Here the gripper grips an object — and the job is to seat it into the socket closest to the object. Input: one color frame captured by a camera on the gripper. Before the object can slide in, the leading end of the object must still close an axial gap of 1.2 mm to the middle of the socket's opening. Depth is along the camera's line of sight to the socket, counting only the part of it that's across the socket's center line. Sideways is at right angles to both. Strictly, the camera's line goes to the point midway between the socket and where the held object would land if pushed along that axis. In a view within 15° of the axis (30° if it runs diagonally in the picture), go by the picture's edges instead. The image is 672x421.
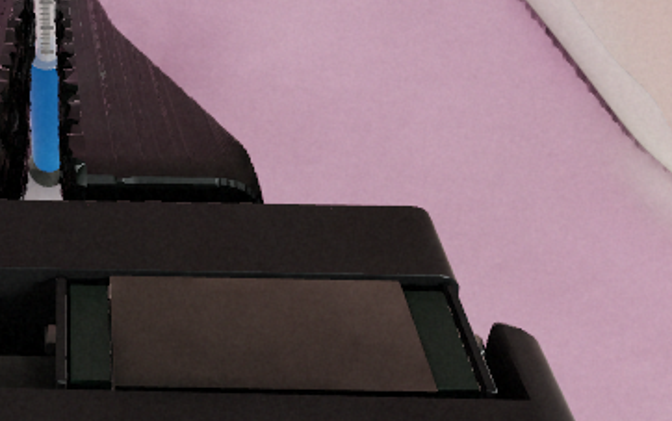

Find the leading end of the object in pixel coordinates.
(48,157)
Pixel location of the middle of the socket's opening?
(47,166)
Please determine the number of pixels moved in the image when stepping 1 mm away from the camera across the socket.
4.1
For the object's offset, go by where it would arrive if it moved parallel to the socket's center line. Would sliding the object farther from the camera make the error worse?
Yes
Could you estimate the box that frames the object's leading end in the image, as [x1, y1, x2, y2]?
[32, 142, 65, 173]
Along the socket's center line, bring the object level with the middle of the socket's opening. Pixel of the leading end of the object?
(47,159)
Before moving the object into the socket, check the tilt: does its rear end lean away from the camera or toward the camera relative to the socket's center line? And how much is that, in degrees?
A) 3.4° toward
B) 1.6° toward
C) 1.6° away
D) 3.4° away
D
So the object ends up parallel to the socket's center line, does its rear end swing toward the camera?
Yes
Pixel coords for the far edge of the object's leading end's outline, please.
(55,144)
